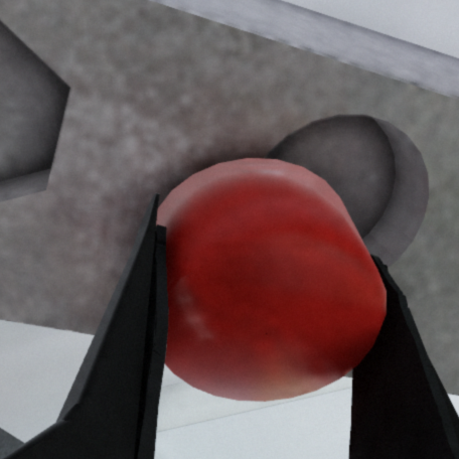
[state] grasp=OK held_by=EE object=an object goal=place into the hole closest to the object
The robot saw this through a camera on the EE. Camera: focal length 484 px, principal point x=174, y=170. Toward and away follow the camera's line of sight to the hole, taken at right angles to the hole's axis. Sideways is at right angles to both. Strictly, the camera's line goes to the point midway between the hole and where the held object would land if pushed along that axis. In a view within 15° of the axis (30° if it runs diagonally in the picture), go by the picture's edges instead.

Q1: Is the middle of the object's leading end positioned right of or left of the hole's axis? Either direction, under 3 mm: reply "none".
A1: Left
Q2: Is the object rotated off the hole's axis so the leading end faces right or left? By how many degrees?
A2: Right, 12 deg
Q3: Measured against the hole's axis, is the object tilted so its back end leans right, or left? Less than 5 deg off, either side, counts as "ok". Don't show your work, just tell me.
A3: Left
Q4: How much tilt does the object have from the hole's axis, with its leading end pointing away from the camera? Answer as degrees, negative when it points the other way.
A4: -5
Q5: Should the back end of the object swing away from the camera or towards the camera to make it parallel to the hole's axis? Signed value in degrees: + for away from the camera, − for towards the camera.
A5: -5
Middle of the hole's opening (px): x=336, y=209
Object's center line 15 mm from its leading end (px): x=263, y=318
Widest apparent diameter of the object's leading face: 202 px
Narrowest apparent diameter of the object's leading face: 154 px
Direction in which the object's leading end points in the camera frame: [0.00, -0.52, 0.86]
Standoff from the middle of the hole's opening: 5.8 mm
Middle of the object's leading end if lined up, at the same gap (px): x=352, y=224
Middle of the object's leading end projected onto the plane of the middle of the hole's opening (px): x=239, y=227
